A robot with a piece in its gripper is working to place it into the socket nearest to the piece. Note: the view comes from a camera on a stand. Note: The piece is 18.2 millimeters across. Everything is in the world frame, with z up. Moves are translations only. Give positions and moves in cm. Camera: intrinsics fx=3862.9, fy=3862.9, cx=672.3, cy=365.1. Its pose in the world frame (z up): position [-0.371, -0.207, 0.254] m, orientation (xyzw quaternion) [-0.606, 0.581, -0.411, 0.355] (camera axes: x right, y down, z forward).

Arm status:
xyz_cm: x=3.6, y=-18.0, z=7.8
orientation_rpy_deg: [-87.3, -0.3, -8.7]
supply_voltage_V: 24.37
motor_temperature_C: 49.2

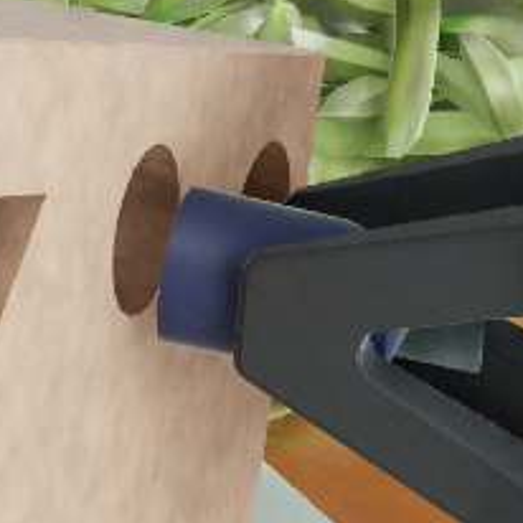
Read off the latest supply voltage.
24.37 V
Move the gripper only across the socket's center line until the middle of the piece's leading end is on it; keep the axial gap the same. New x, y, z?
x=3.8, y=-18.0, z=8.1
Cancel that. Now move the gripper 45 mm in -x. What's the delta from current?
x=-4.5, y=0.0, z=0.0
